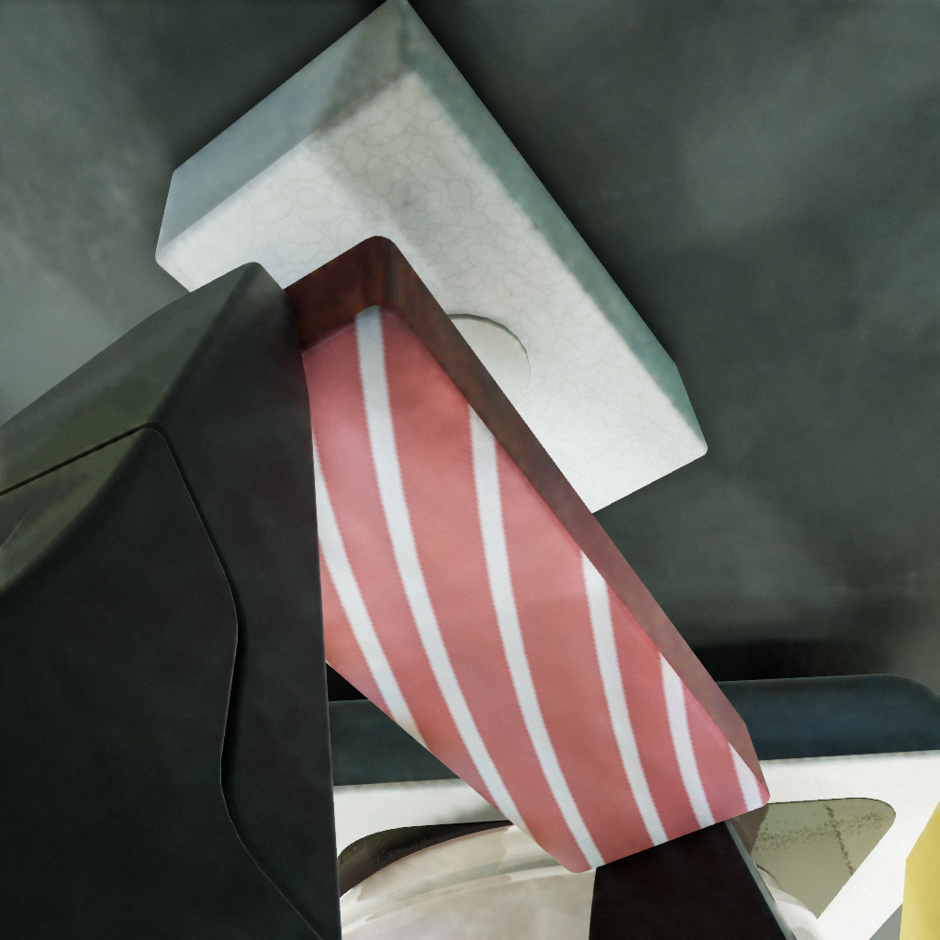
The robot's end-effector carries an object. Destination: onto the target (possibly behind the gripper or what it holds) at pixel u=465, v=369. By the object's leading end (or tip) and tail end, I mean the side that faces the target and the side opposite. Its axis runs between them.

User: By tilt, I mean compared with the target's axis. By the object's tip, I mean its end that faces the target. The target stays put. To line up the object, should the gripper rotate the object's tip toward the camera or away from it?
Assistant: Rotate the tip 5° toward the camera.
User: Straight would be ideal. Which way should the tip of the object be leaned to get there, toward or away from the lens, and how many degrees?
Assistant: Toward the lens, 5°
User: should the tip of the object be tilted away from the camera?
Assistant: no
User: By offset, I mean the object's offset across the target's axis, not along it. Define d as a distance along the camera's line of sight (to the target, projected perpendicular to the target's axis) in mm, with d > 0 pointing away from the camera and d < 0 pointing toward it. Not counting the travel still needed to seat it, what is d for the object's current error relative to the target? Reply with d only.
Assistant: -4
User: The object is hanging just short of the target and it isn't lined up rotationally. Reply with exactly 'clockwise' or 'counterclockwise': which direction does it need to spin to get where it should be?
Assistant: counterclockwise
